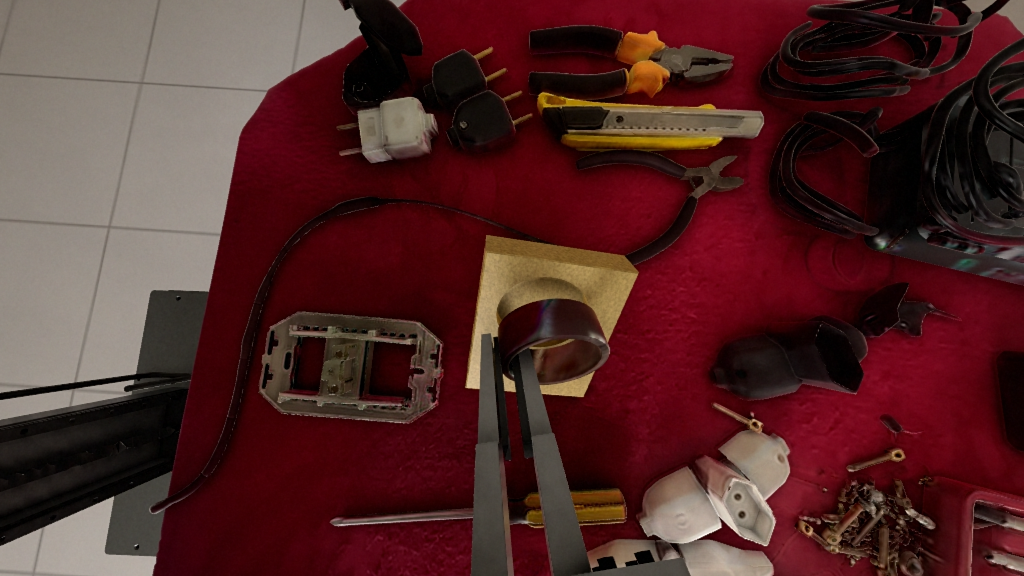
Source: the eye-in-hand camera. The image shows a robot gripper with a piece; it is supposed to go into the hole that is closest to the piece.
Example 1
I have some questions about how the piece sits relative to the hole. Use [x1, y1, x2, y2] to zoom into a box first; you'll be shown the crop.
[430, 230, 620, 420]
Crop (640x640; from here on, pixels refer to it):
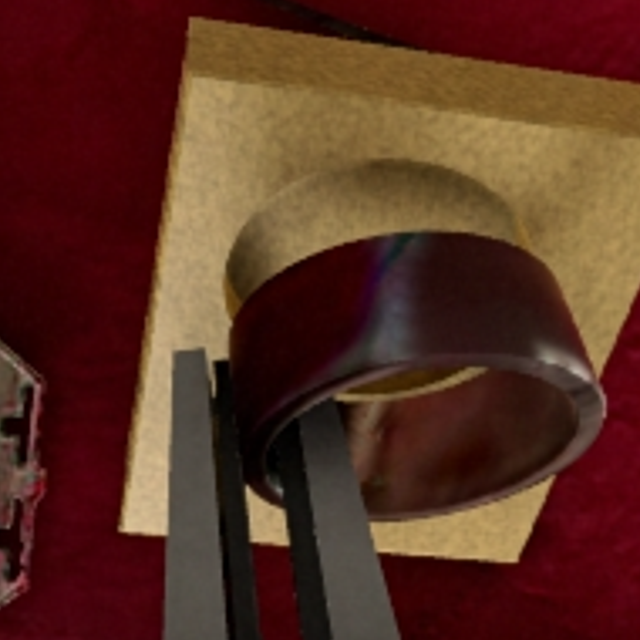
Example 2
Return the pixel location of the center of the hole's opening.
(379, 285)
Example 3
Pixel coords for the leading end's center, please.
(395, 332)
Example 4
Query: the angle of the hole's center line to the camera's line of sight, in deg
37°
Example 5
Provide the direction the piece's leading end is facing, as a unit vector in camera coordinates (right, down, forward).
[-0.12, -0.74, 0.66]
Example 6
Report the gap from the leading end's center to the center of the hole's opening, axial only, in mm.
16.7 mm
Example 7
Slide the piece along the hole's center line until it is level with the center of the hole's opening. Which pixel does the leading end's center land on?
(377, 260)
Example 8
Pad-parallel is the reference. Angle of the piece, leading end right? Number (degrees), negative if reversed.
0
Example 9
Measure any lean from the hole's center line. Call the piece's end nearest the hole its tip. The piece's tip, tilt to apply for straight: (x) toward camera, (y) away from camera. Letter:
y
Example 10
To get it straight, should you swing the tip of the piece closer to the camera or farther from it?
farther
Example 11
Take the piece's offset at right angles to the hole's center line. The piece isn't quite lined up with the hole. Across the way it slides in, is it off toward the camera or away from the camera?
toward
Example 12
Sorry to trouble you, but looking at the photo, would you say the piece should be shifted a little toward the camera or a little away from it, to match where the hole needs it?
away
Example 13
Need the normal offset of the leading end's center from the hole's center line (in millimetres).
4.7 mm
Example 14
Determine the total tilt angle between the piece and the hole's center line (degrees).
17°
